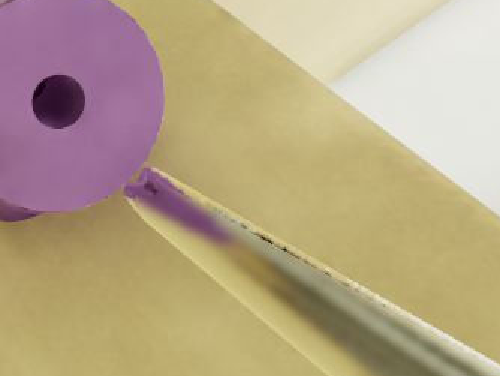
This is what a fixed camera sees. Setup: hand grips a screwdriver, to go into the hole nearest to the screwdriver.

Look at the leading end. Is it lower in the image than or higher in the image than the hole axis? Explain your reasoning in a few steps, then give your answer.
Leading end at (140, 186), hole at (58, 101)
Gap along the axis ≈ 25.3 mm
Pushed straight in, it lands at (87, 148)
Its miss has a component of 48.0 px down in the image
Scale that way ≈ 6.54 px/mm
Offset = 48.0 / 6.54 = 7.3 mm
So: Lower

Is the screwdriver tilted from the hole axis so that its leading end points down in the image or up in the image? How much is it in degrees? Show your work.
Leading end at (140, 186)
50 mm back along its center line: (281, 284)
If it were straight, that would be at (345, 332)
The difference has a component of 52.1 px up in the image
At about 12.66 px/mm, that's 52.1 / 12.66 = 4.1 mm
Its back end leans asin(4.1 / 50) = 5° that way, so its leading end points down in the image
So: Down, 5 deg

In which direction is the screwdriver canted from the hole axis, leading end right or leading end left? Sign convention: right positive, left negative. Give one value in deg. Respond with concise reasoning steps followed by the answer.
Leading end at (140, 186)
50 mm back along its center line: (281, 284)
If it were straight, that would be at (345, 332)
The difference has a component of 62.6 px left
At about 11.81 px/mm, that's 62.6 / 11.81 = 5.3 mm
Its back end leans asin(5.3 / 50) = 6° that way, so its leading end points right
So: 6
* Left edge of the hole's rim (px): (31, 102)
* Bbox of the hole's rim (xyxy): [32, 74, 85, 128]
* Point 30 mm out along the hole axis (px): (118, 137)
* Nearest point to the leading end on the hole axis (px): (106, 130)
